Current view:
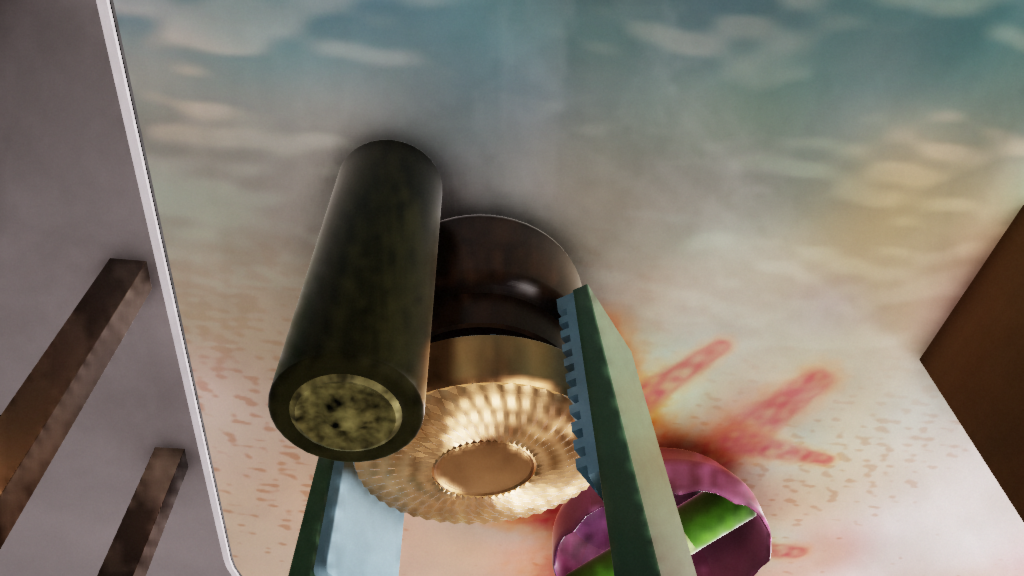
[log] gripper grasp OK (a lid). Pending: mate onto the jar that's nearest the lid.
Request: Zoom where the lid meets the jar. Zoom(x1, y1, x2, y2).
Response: zoom(350, 216, 710, 576)
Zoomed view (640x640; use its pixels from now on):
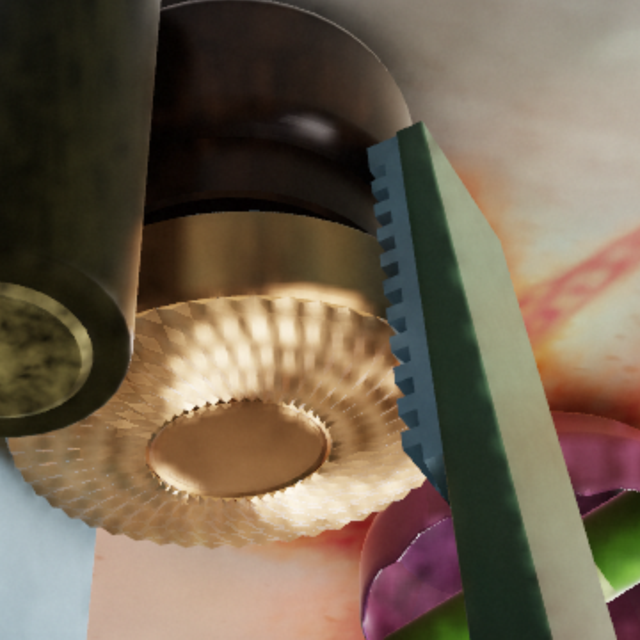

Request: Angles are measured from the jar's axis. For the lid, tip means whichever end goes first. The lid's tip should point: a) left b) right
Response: b

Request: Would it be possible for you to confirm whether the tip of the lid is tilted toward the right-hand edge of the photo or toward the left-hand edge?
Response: It is tilted toward the left-hand edge.

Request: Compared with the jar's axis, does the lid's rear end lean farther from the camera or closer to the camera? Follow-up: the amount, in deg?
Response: 8° farther

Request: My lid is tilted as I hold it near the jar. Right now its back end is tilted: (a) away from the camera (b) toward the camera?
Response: a
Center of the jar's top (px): [232, 328]
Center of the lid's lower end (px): [233, 354]
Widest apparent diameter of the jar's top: 366 px
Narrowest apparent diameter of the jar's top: 257 px
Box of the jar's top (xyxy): [47, 189, 413, 446]
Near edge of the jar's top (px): [232, 188]
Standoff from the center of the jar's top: 4.7 mm
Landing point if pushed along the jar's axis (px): [233, 327]
